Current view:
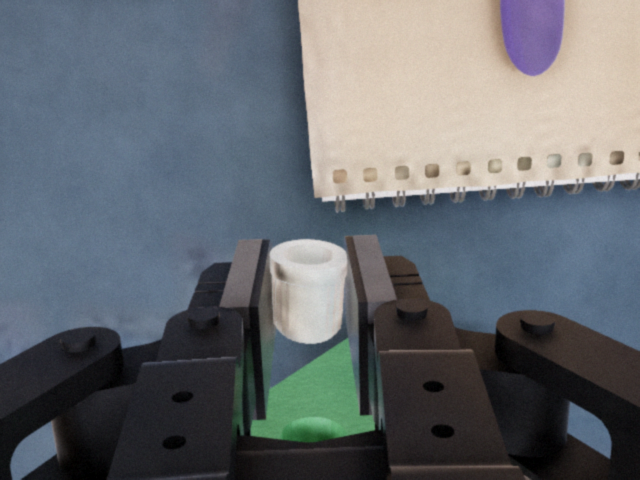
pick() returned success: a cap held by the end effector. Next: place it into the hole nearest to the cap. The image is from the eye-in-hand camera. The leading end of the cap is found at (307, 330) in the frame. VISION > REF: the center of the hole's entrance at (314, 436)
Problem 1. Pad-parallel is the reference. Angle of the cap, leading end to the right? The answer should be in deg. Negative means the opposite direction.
-4
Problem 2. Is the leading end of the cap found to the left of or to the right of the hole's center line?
Left
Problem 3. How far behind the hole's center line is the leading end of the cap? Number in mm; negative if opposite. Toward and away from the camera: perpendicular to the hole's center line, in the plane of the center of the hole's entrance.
-10
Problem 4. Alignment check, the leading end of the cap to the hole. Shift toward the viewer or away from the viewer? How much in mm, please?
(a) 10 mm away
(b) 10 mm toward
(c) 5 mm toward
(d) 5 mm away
a
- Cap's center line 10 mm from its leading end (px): (308, 288)
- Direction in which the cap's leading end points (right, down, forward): [-0.03, 0.93, 0.38]
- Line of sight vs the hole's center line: 53°
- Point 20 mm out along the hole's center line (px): (315, 365)
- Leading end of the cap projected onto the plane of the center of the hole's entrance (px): (305, 463)
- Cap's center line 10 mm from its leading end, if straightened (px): (308, 288)
